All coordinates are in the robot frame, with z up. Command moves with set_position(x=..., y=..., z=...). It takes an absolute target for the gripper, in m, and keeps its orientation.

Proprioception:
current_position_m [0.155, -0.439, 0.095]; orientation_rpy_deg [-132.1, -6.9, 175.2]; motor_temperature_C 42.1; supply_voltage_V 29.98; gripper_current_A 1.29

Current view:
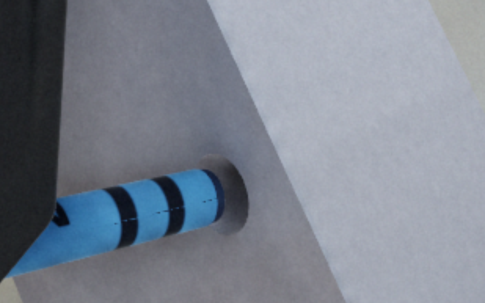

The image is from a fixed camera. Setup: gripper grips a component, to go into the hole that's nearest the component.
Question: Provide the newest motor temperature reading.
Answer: 42.1 C
